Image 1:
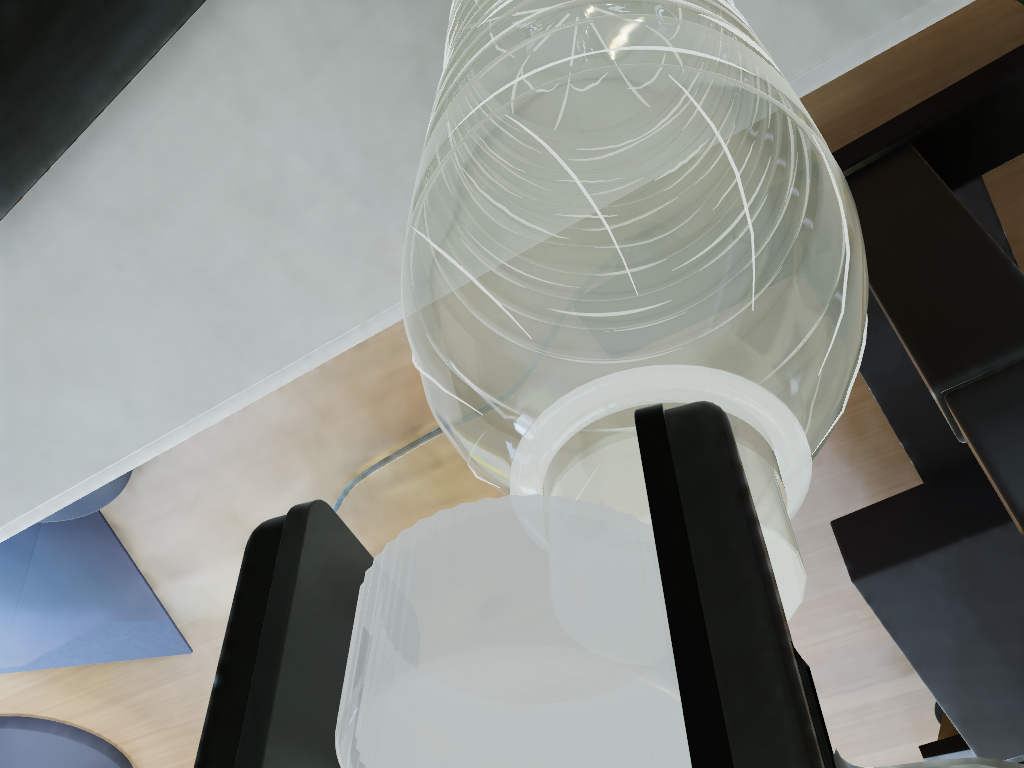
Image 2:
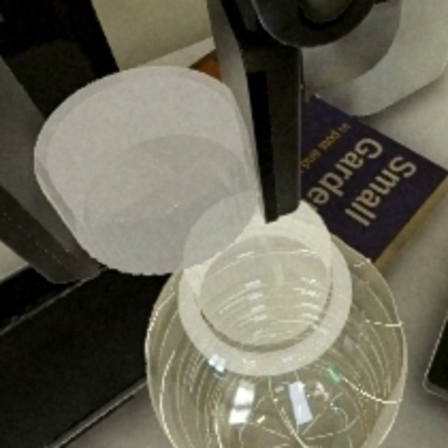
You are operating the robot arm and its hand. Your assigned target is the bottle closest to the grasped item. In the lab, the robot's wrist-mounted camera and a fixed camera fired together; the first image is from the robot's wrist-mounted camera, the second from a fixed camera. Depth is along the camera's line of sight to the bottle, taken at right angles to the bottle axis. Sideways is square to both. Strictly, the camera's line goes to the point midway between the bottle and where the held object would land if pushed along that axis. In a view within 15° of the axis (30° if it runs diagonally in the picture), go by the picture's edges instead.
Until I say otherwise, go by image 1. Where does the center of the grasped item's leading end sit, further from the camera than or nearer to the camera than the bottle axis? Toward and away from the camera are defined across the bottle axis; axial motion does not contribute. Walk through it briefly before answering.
Image 1: leading end at [531, 617], bottle at [676, 596]
Image 2: leading end at [166, 193], bottle at [257, 250]
Let g be the gap along the axis, d the offset away from image 1's camera, and s the offset to the right in image 1
s ≈ -13.0 mm
In image 1 it looks 0.2 mm out along the axis: 0.81 g + 0.59 d + 0.05 s = 0.2
In image 2 it looks 11.4 mm out along the axis: 0.5 g - 0.86 d - 0.1 s = 11.4
Solving: g = 6.7 mm, d = -7.8 mm
Answer: nearer

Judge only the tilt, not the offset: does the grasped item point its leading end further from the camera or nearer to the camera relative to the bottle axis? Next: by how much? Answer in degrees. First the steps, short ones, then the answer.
Leading end at [531, 617]
10 mm back along its center line: [531, 725]
If it were straight, that would be at [532, 728]
The difference has a component of 2.9 px nearer to the camera
At about 7.04 px/mm, that's 2.9 / 7.04 = 0.4 mm
Its tail end leans asin(0.4 / 10) = 2° that way, so its leading end points further from the camera
Answer: further, 2°

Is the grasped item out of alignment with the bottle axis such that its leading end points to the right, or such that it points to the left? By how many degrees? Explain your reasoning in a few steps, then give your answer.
Leading end at [531, 617]
10 mm back along its center line: [531, 725]
If it were straight, that would be at [532, 728]
The difference has a component of 0.8 px to the left
At about 13.22 px/mm, that's 0.8 / 13.22 = 0.1 mm
Its tail end leans asin(0.1 / 10) = 1° that way, so its leading end points to the right
Answer: right, 1°
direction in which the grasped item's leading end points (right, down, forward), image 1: [0.02, -0.61, 0.80]
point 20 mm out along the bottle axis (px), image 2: [241, 172]
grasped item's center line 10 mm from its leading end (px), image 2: [148, 149]
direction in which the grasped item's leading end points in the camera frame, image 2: [0.03, 0.55, 0.83]
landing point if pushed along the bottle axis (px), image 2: [177, 217]
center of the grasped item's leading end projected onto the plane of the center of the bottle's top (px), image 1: [531, 553]

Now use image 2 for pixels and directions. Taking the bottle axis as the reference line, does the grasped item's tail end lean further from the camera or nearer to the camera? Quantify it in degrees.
further, 2°

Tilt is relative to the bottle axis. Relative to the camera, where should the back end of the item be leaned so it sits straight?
Toward the camera
